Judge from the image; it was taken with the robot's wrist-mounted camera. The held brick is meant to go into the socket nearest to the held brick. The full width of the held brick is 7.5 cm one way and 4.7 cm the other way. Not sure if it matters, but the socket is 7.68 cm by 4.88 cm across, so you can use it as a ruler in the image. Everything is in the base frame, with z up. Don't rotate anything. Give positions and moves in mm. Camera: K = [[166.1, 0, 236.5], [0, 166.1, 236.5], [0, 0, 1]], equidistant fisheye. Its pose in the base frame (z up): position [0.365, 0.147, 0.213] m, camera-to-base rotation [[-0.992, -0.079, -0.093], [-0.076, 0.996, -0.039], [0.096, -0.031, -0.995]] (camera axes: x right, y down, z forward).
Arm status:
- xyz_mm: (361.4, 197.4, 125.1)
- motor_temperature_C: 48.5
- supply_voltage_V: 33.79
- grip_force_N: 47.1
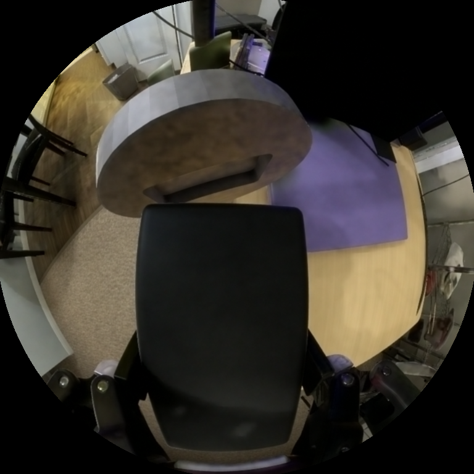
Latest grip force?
47.1 N

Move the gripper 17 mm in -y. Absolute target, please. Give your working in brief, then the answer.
Now at (361.4, 197.4, 125.1)
Move by (0.0, -17.0, 0.0)
x: 361.4 + 0.0 = 361.4
y: 197.4 - 17.0 = 180.4
z: 125.1 + 0.0 = 125.1
Answer: (361.4, 180.4, 125.1)
